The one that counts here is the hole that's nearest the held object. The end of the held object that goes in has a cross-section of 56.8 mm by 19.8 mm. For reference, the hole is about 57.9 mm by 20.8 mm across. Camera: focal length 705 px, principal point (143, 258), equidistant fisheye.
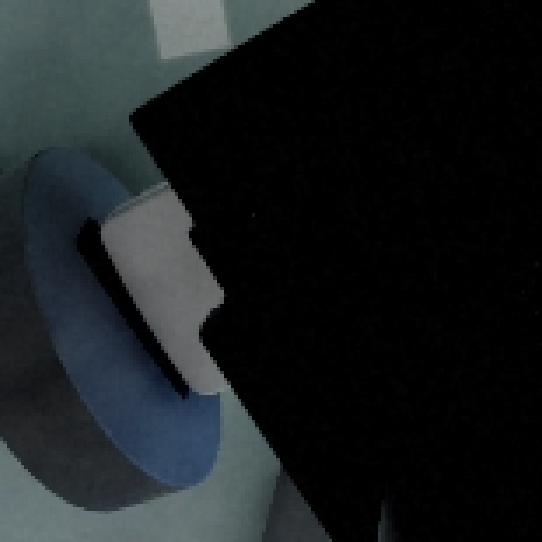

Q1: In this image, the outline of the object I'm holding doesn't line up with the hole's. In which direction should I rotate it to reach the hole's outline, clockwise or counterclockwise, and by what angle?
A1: Counterclockwise, 9°.
